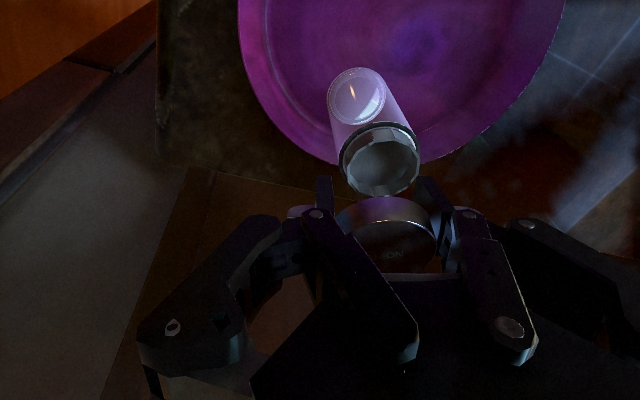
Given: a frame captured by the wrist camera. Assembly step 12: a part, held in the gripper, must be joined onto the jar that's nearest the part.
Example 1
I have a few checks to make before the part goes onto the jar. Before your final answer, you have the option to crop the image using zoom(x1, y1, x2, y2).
zoom(270, 90, 450, 270)
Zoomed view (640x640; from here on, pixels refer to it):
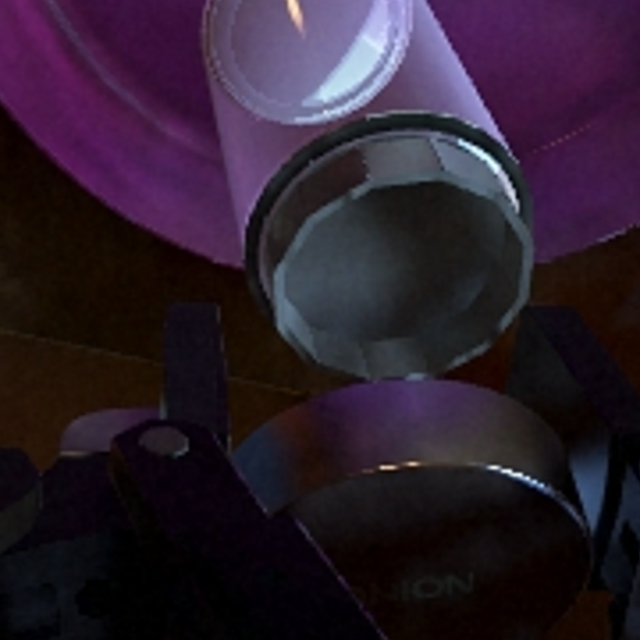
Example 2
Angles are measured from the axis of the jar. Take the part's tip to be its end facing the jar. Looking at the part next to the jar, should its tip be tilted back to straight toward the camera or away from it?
Its tip should be tilted back away from the camera.
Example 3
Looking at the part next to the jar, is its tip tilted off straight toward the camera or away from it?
Its tip is tilted off toward the camera.
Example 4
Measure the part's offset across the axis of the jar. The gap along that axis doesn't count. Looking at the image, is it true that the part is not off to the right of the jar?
Yes
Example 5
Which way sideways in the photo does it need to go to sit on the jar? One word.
right
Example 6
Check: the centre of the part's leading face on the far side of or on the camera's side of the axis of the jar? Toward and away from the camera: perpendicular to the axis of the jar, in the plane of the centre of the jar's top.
far side
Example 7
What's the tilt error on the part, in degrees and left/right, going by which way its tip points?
4° right
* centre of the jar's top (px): [404, 286]
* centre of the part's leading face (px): [387, 503]
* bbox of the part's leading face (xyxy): [210, 377, 567, 604]
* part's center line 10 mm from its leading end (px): [399, 569]
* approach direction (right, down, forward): [-0.07, -0.65, 0.76]
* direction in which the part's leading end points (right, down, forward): [-0.02, -0.71, 0.70]
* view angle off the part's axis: 52°
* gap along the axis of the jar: 36.0 mm
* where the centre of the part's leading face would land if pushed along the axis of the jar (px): [337, 324]
